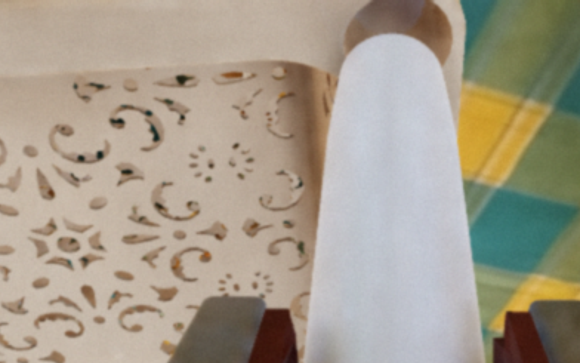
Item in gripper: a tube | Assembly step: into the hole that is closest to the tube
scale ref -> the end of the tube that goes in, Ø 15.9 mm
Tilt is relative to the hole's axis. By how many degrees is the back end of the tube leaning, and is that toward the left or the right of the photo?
5°, toward the left.

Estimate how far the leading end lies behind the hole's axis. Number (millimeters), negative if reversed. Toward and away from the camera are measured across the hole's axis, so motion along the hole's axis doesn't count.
1.9

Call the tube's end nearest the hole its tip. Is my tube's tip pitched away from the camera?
Yes.

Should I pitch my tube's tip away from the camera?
No.
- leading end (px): (391, 81)
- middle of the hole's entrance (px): (398, 43)
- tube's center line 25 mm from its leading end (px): (392, 178)
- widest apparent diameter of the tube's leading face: 104 px
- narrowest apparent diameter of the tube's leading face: 95 px
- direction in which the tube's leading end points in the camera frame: [-0.01, -0.67, 0.74]
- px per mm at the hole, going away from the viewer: 5.8
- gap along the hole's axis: 6.1 mm
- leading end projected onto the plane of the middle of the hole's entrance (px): (386, 57)
